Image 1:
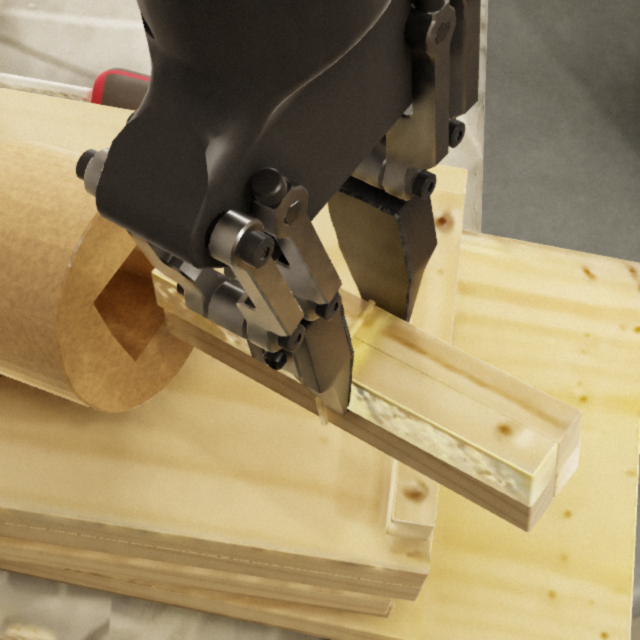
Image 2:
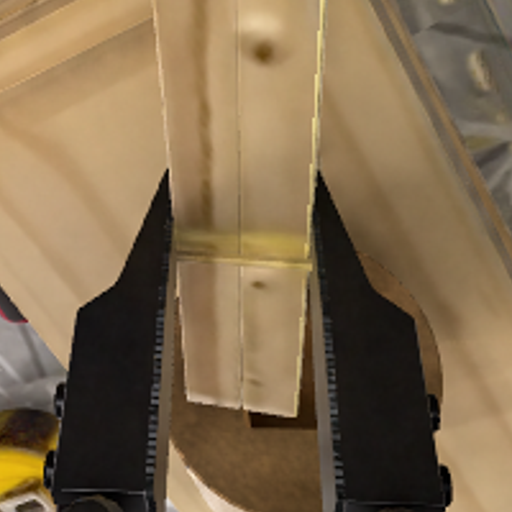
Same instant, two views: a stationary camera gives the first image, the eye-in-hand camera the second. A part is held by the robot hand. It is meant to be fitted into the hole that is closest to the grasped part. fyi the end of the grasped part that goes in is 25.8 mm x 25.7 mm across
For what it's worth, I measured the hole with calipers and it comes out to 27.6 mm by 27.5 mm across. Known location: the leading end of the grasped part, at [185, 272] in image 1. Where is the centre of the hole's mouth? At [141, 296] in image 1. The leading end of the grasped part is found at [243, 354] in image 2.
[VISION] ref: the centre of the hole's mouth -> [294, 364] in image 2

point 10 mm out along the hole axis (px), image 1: [170, 305]
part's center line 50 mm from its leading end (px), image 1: [339, 355]
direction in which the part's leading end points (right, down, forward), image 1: [-0.81, -0.43, 0.40]
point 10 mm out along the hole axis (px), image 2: [292, 349]
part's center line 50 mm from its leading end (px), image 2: [243, 212]
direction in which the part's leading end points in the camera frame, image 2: [0.06, 0.75, 0.66]
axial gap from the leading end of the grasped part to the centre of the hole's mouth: 7.6 mm
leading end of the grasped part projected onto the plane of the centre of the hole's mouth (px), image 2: [246, 365]
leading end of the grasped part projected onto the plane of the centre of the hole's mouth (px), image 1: [163, 265]
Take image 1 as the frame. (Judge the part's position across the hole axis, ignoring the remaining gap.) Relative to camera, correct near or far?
Near
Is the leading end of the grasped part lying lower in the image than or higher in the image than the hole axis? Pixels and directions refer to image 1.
higher
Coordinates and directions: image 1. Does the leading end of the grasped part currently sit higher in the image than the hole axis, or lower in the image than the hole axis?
higher
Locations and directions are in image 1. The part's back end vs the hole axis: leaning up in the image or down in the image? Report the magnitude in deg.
down, 10°
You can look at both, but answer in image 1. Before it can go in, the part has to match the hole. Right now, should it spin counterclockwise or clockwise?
counterclockwise
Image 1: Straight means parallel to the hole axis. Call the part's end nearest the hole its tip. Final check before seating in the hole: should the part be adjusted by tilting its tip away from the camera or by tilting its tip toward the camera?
It should be adjusted by tilting its tip 7° away from the camera.
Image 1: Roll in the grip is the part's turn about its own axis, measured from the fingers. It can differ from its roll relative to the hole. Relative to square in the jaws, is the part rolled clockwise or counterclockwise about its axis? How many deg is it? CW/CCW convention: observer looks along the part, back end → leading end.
clockwise, 8°
